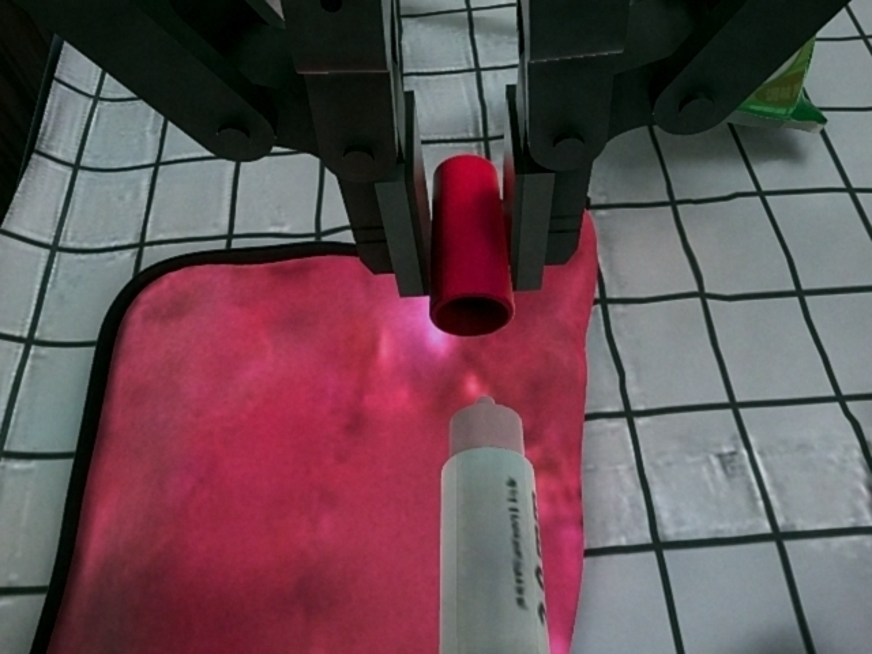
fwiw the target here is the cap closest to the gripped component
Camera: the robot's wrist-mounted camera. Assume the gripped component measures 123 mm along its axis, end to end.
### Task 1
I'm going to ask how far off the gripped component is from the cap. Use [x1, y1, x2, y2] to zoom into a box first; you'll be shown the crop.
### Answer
[190, 114, 730, 654]
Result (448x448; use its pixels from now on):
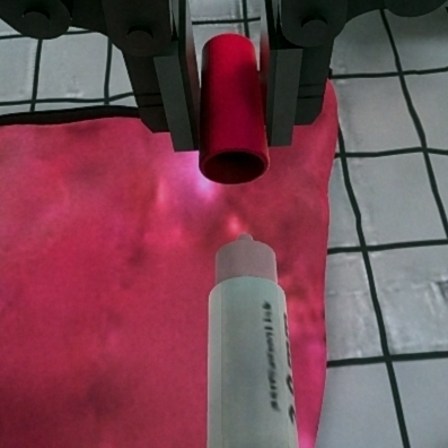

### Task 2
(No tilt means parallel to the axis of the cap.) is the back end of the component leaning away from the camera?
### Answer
no

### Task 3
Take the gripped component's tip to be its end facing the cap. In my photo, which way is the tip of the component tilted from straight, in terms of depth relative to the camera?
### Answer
Away from the camera

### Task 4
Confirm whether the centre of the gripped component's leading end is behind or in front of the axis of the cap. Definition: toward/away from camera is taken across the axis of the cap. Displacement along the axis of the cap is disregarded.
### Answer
In front

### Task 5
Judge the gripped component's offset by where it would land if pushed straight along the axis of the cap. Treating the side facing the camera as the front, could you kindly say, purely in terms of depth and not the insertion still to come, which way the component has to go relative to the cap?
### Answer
Toward the back

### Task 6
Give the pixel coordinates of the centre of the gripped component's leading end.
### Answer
(244, 234)

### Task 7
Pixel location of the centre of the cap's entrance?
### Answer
(234, 167)

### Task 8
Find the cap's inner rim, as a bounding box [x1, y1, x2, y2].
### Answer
[204, 151, 264, 183]

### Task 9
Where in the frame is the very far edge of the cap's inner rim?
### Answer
(235, 183)

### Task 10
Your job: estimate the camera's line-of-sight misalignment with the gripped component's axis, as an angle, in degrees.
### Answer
52°

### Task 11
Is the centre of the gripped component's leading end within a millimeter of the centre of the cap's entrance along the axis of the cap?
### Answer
No

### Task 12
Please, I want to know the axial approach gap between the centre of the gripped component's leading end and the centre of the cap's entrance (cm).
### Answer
1.77 cm

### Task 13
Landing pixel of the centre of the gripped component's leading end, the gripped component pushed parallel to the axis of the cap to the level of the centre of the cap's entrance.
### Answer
(240, 165)

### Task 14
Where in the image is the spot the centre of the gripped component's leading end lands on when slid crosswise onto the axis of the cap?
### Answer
(237, 237)

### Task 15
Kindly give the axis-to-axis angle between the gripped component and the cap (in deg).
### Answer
12°
